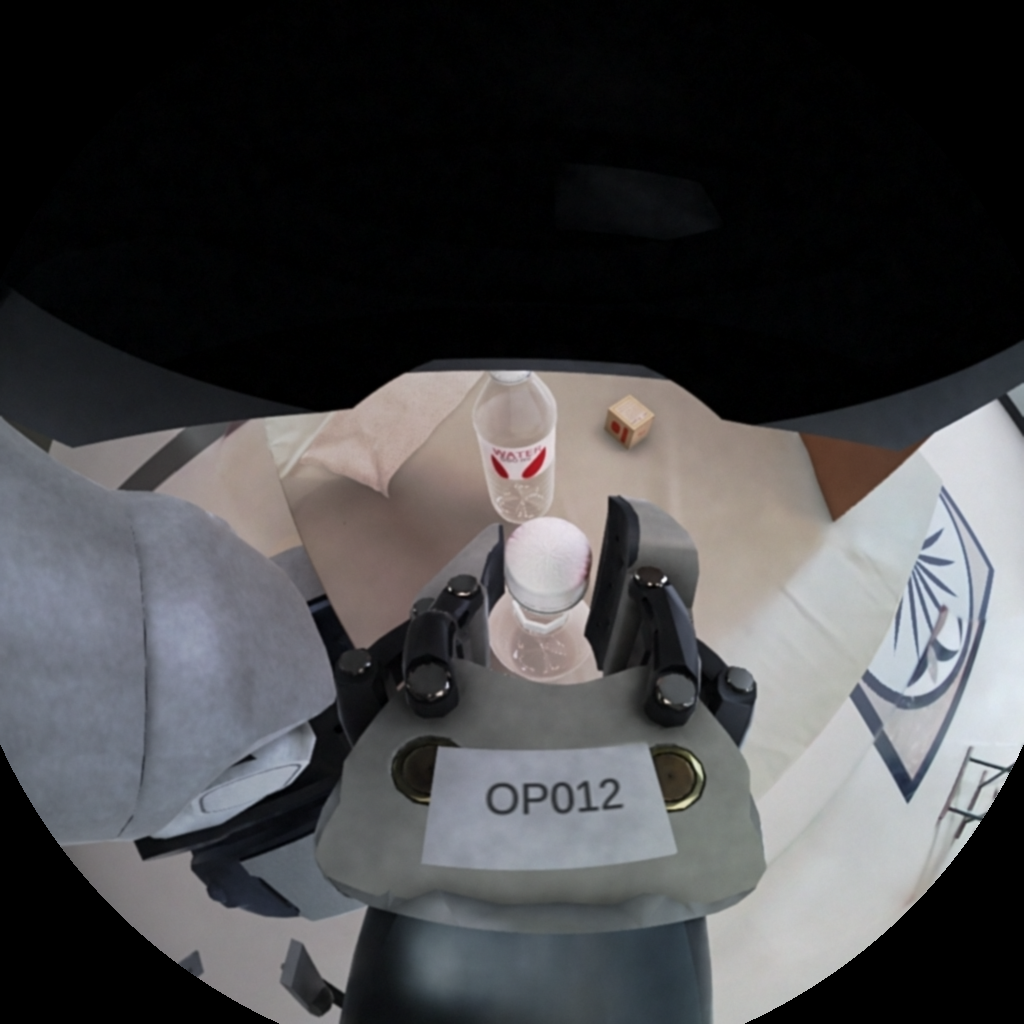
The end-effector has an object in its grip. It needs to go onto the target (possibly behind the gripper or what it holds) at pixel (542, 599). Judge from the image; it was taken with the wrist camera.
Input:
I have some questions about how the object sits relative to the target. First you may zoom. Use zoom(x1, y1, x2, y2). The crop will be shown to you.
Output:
zoom(460, 490, 630, 660)
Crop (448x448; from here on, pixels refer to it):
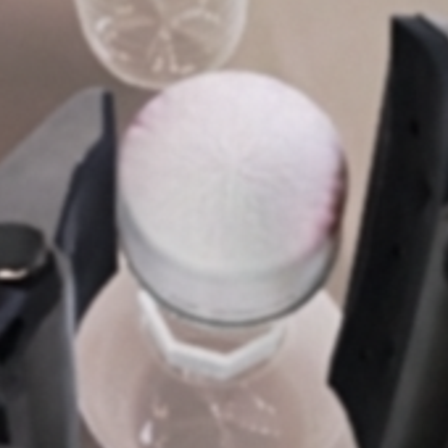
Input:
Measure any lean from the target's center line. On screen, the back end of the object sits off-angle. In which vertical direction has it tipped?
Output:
Up
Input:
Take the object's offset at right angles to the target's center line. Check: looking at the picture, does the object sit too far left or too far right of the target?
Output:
Too far right
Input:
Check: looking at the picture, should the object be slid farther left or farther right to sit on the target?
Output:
Farther left
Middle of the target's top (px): (218, 287)
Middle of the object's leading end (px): (230, 224)
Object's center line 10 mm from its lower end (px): (233, 196)
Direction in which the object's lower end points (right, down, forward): [0.04, 0.54, 0.84]
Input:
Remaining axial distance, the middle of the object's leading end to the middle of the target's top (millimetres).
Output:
Hard to tell when looking along the axis: roughly 22 to 41 mm. A side view would help.
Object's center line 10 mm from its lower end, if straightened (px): (233, 202)
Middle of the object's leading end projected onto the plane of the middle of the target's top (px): (224, 271)
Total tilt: 6°
